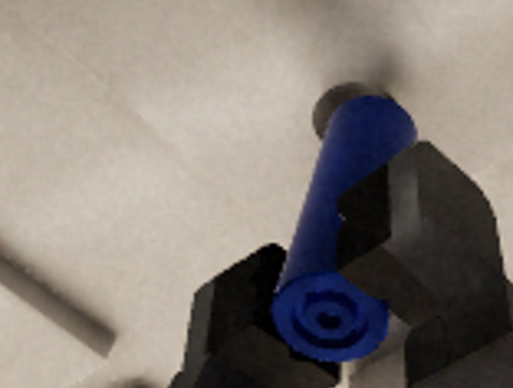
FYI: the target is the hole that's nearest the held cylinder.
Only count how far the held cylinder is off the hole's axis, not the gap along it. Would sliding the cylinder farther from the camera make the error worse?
No

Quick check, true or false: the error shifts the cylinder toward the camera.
True

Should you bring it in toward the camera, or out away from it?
Out away from it

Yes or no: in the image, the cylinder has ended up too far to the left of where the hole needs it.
No

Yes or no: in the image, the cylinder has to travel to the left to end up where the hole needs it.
Yes

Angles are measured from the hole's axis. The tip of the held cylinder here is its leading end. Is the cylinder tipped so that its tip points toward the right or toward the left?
Its tip points toward the right.

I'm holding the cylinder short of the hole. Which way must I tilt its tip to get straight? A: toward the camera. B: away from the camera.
A
